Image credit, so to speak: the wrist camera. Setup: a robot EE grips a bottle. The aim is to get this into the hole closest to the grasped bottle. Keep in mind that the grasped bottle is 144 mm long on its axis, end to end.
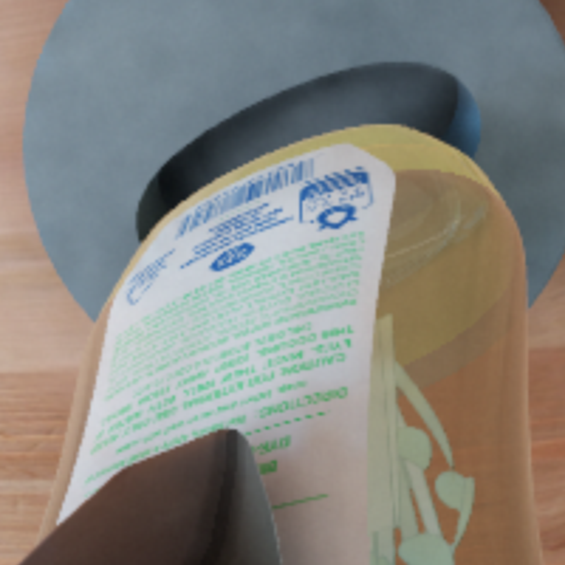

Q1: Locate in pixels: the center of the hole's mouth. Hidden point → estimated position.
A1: [304, 179]

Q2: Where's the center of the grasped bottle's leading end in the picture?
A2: [298, 235]

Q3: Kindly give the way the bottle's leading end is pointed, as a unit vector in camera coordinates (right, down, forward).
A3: [0.04, -0.50, 0.86]

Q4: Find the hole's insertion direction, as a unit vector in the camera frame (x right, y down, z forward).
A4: [0.03, -0.49, 0.87]

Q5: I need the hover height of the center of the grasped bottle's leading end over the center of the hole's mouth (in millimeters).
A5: 14 mm

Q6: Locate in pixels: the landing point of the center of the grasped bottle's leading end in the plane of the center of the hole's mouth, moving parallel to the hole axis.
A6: [299, 208]

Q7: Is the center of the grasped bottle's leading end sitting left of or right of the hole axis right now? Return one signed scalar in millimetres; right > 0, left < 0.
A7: -1

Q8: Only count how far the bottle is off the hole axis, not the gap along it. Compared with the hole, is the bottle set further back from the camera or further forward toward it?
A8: Further back

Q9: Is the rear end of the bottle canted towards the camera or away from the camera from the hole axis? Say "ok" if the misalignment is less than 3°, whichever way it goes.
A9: ok

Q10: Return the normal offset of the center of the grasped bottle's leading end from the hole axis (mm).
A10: 7 mm

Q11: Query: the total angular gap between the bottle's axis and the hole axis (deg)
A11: 1°
